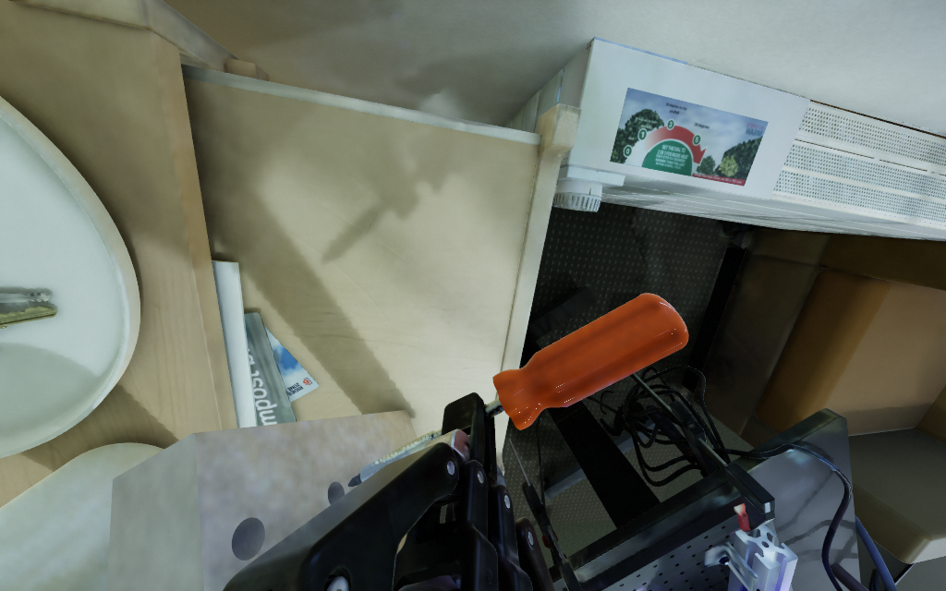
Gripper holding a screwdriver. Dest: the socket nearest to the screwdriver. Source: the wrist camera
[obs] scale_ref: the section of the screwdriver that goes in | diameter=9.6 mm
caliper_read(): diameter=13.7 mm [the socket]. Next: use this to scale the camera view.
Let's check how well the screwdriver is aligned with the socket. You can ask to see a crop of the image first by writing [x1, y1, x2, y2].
[310, 450, 410, 550]
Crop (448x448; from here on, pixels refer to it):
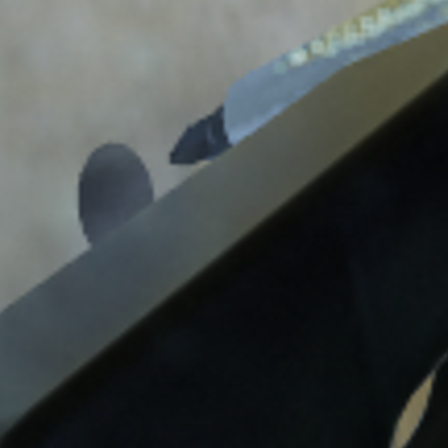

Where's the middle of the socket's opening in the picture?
(117, 201)

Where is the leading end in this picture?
(171, 159)

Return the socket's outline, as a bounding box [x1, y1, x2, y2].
[77, 142, 154, 264]

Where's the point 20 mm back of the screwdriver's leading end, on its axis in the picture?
(296, 93)

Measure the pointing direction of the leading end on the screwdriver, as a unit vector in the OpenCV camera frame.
[-0.84, 0.52, 0.16]

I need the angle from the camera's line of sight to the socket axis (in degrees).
53°

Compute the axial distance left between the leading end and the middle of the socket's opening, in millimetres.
8.5 mm

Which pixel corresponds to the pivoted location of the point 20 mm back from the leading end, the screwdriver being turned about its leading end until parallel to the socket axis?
(308, 83)

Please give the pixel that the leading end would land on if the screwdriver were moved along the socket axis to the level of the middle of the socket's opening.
(113, 191)

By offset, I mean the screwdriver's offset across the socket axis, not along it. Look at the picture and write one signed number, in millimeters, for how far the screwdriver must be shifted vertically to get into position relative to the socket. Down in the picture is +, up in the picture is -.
+1.2 mm

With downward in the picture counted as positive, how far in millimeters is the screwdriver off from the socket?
-1.2 mm

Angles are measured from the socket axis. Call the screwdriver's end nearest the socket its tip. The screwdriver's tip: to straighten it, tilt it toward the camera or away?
Toward, by 8°.

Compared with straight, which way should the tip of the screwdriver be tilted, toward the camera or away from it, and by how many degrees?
Toward the camera, 8°

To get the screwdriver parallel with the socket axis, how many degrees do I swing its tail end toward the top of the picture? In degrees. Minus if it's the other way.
1
